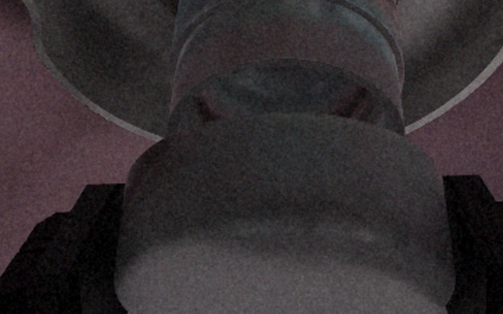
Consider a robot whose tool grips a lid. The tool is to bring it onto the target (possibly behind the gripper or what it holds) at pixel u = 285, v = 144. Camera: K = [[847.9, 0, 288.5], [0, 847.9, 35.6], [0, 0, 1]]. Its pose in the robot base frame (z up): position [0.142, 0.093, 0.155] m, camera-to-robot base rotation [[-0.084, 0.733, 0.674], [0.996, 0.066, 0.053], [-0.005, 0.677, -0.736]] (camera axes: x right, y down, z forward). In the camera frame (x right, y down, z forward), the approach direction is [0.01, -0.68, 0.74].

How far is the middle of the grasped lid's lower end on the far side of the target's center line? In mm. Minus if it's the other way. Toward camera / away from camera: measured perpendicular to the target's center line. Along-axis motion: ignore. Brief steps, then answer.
Leading end at [284, 194], target at [285, 144]
Gap along the axis ≈ 13.5 mm
Pushed straight on, it lands at [285, 136]
Its miss has a component of 8.7 px to the near side
Scale that way ≈ 3.45 px/mm
Offset = 8.7 / 3.45 = 2.5 mm
Answer: -2.5
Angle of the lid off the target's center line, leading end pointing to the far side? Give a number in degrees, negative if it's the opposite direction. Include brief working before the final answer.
Leading end at [284, 194]
10 mm back along its center line: [284, 248]
If it were straight, that would be at [283, 242]
The difference has a component of 6.0 px to the far side
At about 3.37 px/mm, that's 6.0 / 3.37 = 1.8 mm
Its back end leans asin(1.8 / 10) = 10° that way, so its leading end points to the near side
Answer: -10
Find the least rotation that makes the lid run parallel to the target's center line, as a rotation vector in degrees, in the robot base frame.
[2, -10, 0]
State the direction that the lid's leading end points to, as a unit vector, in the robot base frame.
[-0.18, -0.03, -0.98]
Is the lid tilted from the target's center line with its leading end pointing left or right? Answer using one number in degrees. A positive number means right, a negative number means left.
-1
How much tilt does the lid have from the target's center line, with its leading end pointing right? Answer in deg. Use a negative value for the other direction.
-1
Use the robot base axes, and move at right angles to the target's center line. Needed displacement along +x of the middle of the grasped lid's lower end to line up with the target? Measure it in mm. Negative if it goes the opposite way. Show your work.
Move right ≈ 0.2 mm, along [-0.07, 1.00, 0.00]
Move to the far side ≈ 2.5 mm, along [1.00, 0.07, 0.00]
x: 0.2 × -0.07 + 2.5 × 1.0 = 2.5 mm
Answer: +2.5
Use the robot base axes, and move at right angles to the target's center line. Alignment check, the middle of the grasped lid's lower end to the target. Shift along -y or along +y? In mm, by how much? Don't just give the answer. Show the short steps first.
Move right ≈ 0.2 mm, along [-0.07, 1.00, 0.00]
Move to the far side ≈ 2.5 mm, along [1.00, 0.07, 0.00]
y: 0.2 × 1.0 + 2.5 × 0.07 = 0.4 mm
Answer: +y, 0.4 mm
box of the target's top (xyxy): [168, 59, 405, 215]
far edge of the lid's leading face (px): [283, 256]
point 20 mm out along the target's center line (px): [284, 233]
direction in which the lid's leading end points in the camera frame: [-0.01, -0.80, 0.60]
